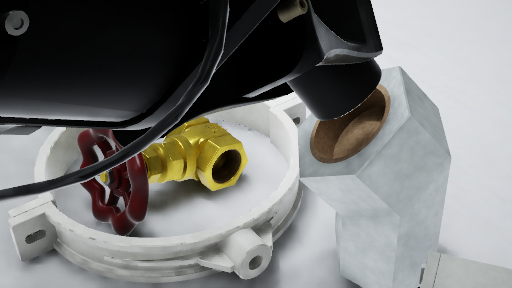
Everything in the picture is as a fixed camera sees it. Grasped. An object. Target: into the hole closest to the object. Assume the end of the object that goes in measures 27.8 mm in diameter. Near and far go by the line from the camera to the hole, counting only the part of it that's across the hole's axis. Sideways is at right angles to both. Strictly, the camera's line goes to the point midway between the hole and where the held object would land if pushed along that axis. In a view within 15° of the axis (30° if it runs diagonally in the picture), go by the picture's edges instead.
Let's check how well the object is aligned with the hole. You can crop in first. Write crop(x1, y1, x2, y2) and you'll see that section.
crop(280, 0, 460, 180)
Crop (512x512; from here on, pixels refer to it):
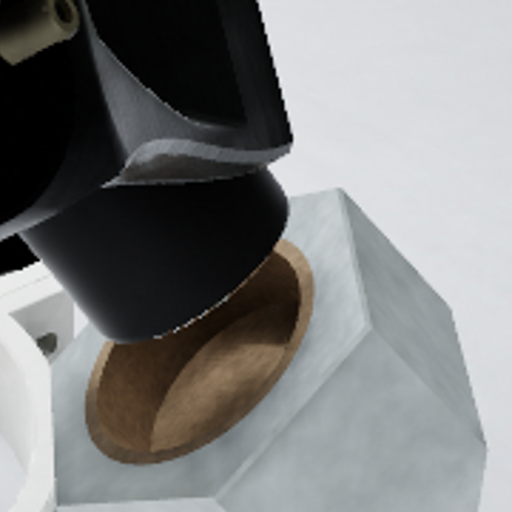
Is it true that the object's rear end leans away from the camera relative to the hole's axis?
Yes
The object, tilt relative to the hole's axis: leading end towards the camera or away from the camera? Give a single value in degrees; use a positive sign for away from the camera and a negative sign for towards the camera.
-9
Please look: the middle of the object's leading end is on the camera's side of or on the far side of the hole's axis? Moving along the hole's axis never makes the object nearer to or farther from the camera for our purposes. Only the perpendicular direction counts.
Camera's side
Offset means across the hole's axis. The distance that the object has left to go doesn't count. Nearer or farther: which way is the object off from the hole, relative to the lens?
Nearer
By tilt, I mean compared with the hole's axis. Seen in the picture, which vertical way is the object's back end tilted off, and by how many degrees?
Up, 7°
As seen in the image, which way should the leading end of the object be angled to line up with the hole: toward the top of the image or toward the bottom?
top
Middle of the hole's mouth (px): (195,347)
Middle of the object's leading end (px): (195,268)
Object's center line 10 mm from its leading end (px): (148,206)
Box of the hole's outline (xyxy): [97, 247, 300, 450]
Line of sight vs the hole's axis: 56°
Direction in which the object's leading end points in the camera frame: [0.60, 0.71, 0.37]
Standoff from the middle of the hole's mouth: 10 mm
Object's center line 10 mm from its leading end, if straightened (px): (145,218)
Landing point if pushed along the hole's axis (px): (243,316)
